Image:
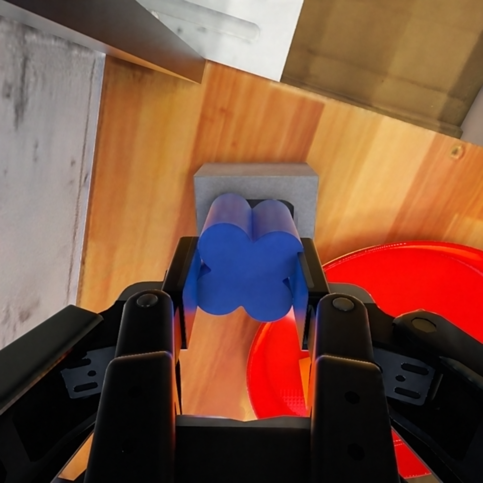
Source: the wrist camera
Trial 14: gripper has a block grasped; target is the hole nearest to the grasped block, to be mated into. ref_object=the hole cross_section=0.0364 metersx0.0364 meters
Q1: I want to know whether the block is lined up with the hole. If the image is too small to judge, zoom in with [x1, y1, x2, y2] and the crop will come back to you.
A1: [200, 130, 380, 310]
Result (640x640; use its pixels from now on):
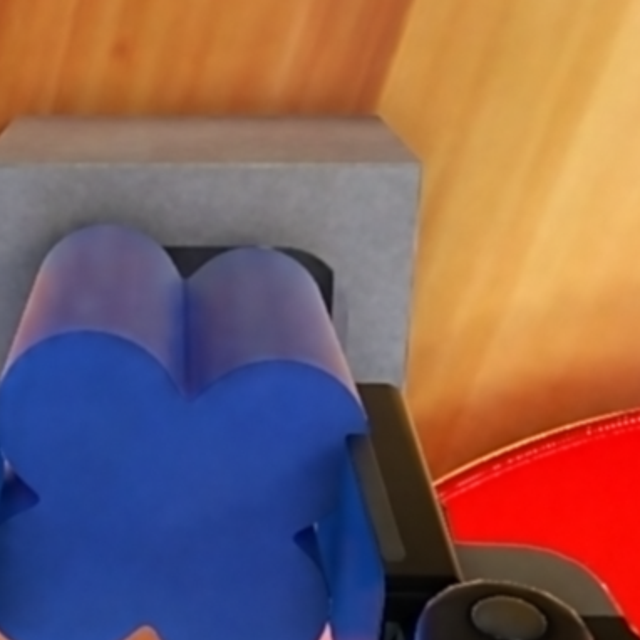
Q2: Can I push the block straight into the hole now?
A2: No. Turn the block 9° anticlockwise, as seen from its tail end. Shift the block 4.7 mm to the right and 3.0 mm further from the camera. Then push it straight in.
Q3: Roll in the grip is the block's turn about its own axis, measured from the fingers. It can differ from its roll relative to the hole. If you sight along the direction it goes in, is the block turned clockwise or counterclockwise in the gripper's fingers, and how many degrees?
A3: Clockwise, 9 degrees
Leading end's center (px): (168, 372)
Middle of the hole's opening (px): (204, 382)
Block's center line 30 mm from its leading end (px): (167, 477)
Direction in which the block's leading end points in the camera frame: [0.02, -0.38, 0.92]
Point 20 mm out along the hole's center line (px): (206, 444)
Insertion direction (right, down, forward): [0.03, -0.37, 0.93]
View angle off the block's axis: 21°
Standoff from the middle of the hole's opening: 4.6 mm
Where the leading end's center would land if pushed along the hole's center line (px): (168, 360)
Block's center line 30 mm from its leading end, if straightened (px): (163, 475)
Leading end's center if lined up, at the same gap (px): (205, 395)
